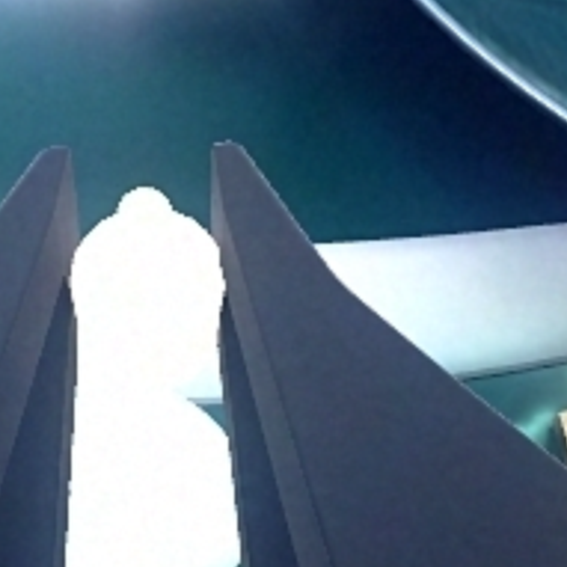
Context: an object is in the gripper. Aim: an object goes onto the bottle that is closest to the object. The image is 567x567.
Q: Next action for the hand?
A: Swing the object's back end 6 deg right and 13 deg away from the camera, pivoting on its lower end. Shift the object 8.5 mm toward the camera. Then slide it straight on.
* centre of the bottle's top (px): [122, 441]
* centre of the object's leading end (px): [149, 325]
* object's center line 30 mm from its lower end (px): [137, 230]
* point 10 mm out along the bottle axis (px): [130, 412]
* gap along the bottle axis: 18.3 mm
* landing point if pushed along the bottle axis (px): [134, 387]
